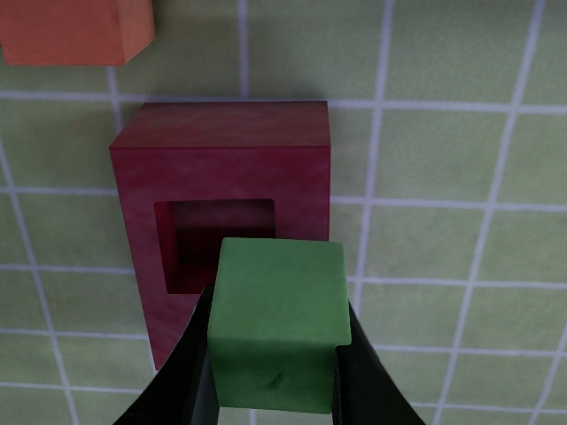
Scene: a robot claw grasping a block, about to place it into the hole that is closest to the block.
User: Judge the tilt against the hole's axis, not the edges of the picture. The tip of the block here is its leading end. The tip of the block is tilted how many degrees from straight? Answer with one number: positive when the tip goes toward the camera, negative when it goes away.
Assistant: +8°
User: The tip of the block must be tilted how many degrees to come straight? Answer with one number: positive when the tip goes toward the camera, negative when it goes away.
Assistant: -8°
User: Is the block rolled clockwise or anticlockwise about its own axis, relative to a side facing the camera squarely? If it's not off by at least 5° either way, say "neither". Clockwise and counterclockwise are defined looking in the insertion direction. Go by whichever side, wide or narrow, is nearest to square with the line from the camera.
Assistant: neither
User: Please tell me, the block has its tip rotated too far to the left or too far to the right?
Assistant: Too far to the left.
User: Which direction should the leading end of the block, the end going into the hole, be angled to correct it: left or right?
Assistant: right
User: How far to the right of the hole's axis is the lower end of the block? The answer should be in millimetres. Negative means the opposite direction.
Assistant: 21
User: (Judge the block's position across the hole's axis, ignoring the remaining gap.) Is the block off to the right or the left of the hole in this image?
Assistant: The right
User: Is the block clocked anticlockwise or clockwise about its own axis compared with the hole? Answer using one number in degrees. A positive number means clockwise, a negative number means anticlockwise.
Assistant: 6
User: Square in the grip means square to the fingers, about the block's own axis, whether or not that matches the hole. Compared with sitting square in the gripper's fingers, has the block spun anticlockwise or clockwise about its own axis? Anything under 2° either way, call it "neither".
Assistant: clockwise
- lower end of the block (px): [279, 280]
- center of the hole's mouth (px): [217, 249]
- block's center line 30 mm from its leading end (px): [276, 363]
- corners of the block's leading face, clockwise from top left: [221, 233], [344, 242], [328, 320], [220, 313]
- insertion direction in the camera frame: [0.04, -0.51, 0.86]
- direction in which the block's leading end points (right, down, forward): [0.02, -0.63, 0.78]
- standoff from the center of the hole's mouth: 13 mm
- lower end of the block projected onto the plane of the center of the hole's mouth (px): [281, 255]
